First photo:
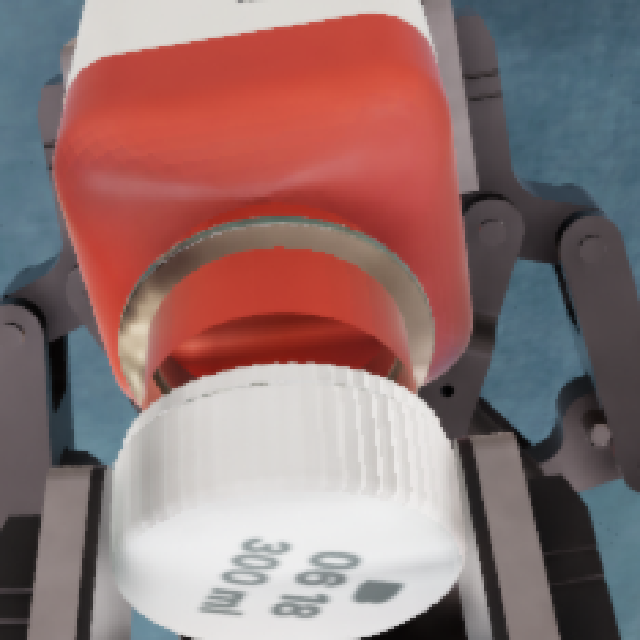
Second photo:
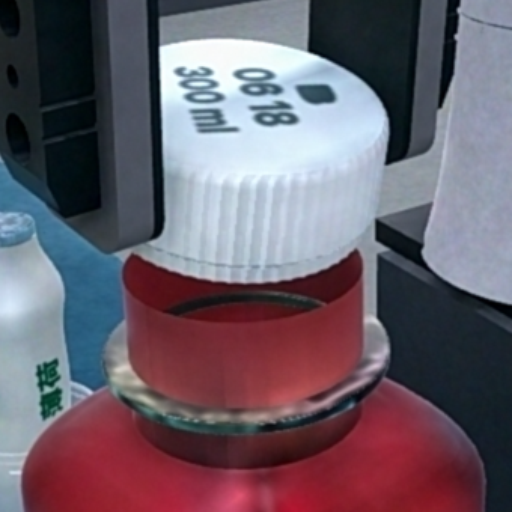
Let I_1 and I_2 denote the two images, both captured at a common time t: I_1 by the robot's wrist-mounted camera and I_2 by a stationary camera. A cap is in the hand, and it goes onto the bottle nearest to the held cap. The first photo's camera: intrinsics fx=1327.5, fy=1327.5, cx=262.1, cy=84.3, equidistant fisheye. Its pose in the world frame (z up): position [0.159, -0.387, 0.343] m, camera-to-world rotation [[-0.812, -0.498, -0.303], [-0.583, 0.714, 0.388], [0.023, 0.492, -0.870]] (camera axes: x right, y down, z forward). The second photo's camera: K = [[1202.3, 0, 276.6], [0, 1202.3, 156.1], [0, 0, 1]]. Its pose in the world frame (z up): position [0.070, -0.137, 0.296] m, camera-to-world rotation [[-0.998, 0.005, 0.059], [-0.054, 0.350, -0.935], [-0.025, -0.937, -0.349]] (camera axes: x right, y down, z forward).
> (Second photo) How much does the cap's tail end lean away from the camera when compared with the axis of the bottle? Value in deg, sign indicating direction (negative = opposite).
-10
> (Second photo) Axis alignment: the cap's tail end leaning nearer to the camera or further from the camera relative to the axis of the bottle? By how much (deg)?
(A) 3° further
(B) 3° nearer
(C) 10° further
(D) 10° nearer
D
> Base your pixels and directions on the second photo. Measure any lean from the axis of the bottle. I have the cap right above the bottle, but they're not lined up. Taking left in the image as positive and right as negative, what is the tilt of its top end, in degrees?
-7°
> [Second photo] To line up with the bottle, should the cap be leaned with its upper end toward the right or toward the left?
Its upper end should be leaned toward the left.
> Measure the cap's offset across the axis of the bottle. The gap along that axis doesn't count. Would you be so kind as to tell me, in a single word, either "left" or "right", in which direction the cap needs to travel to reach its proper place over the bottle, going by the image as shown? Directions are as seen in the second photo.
right
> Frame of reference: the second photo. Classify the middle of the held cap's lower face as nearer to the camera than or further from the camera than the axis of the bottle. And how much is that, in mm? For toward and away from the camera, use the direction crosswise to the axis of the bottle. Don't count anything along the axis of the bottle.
1.9 mm further
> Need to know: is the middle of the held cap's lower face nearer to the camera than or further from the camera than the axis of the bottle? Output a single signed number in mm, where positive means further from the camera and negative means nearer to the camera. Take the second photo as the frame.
1.9
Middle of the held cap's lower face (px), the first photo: (283, 456)
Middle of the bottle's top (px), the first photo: (276, 351)
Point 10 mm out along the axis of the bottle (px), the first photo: (279, 402)
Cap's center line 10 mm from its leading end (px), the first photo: (287, 527)
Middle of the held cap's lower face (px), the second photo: (233, 204)
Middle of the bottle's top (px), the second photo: (245, 344)
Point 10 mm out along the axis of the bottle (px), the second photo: (243, 283)
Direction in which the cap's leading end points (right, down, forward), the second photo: [-0.10, 0.86, 0.50]
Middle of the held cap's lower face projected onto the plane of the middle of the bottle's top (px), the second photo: (239, 338)
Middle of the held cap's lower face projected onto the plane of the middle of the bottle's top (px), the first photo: (277, 339)
